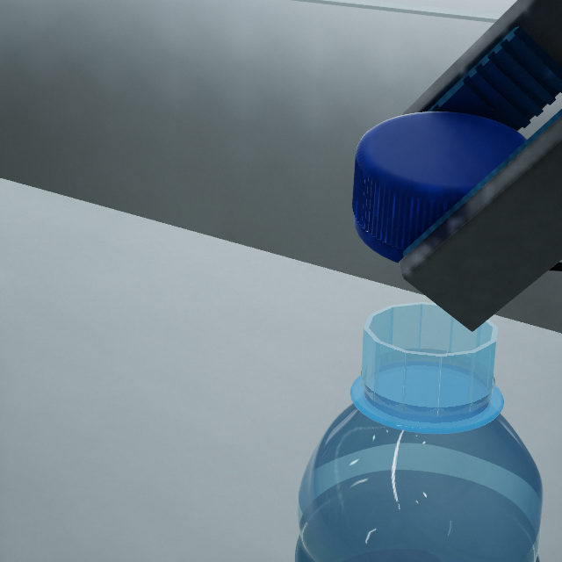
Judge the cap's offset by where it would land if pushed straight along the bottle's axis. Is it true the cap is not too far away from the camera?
Yes

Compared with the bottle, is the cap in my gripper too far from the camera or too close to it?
It's too close to the camera.

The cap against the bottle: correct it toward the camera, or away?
away

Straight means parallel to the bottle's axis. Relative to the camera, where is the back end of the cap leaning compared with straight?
Toward the camera

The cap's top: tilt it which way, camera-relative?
Away from the camera.

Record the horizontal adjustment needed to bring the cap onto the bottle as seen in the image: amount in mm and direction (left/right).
0.8 mm left

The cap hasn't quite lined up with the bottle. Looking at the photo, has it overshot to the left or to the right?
It has overshot to the right.

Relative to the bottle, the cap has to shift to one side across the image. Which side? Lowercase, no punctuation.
left
